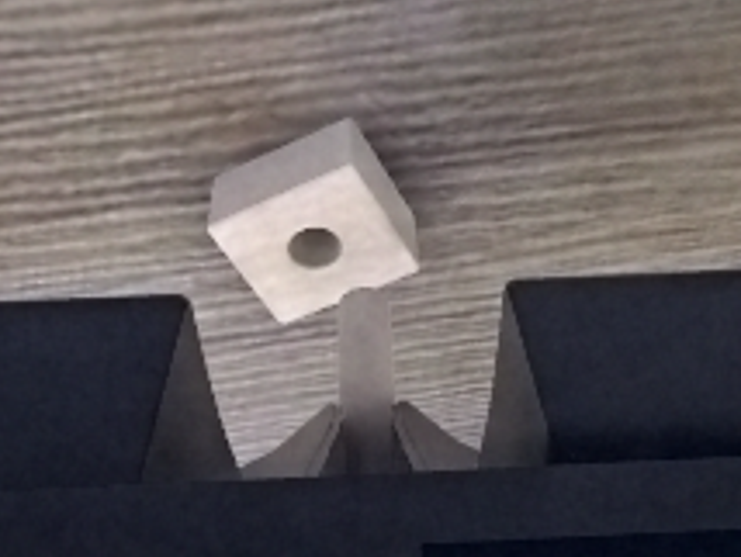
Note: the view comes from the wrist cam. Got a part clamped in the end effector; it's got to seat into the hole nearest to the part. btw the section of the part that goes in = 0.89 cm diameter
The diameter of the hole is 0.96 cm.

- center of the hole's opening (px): (315, 249)
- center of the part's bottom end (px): (363, 304)
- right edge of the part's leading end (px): (389, 303)
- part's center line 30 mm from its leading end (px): (367, 461)
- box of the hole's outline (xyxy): [288, 229, 341, 269]
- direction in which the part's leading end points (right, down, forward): [-0.03, -0.51, 0.86]
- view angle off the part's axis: 46.6°
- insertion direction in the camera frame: [-0.05, -0.49, 0.87]
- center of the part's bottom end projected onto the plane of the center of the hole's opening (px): (360, 237)
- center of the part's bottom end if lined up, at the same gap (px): (314, 316)
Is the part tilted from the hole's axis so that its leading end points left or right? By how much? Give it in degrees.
right, 1.2°
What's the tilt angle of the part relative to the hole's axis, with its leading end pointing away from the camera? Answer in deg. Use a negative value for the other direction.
-1.0
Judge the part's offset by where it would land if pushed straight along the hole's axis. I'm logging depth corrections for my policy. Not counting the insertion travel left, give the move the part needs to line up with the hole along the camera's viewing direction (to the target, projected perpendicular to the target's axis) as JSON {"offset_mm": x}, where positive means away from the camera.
{"offset_mm": 2.5}
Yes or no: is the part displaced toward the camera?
Yes
